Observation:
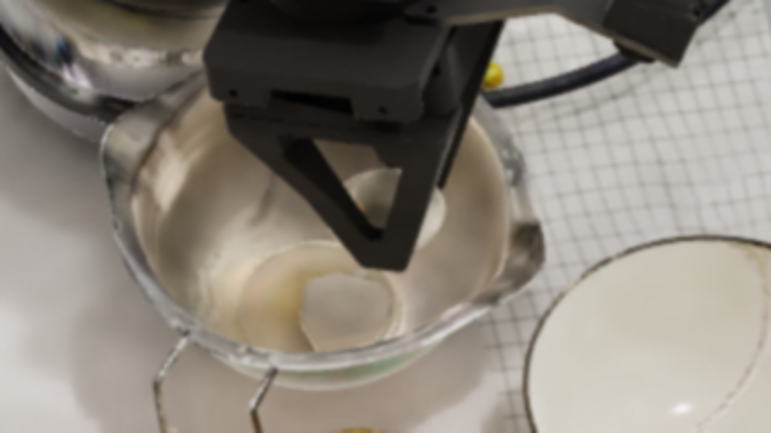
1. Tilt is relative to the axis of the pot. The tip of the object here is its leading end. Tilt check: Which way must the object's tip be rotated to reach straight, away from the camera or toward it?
The tip must be rotated 10° away from the camera.
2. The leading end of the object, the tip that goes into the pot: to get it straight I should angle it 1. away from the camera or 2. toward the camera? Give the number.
1
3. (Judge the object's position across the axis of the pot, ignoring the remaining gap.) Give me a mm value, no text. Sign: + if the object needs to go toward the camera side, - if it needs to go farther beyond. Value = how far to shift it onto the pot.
-11.7
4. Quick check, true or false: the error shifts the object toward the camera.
True
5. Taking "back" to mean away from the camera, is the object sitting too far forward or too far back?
too far forward
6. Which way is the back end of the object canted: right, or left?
It's canted left.
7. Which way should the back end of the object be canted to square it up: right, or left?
It should be canted right.
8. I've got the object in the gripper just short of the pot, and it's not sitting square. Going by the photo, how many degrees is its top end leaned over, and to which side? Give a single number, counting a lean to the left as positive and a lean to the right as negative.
4°
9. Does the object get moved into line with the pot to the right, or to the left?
left
